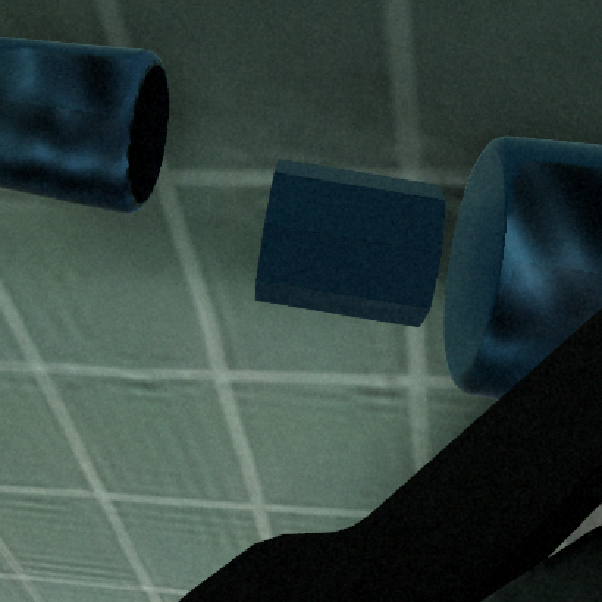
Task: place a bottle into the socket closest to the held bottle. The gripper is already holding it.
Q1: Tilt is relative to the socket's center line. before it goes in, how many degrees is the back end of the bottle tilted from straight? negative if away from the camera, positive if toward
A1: -2.9°
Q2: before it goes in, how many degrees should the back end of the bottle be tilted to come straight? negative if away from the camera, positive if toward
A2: +2.9°
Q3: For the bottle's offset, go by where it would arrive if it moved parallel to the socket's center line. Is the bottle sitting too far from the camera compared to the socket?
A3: No
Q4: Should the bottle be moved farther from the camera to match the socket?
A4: Yes
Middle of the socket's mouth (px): (150, 134)
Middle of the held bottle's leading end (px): (266, 229)
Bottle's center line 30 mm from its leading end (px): (556, 275)
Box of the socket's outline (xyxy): [128, 65, 168, 202]
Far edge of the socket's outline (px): (165, 140)
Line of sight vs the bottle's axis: 87.5°
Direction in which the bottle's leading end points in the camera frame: [-0.99, -0.16, 0.00]
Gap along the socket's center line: 16 mm
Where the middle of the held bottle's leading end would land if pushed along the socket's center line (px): (112, 205)
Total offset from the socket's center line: 13 mm
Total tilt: 3.0°
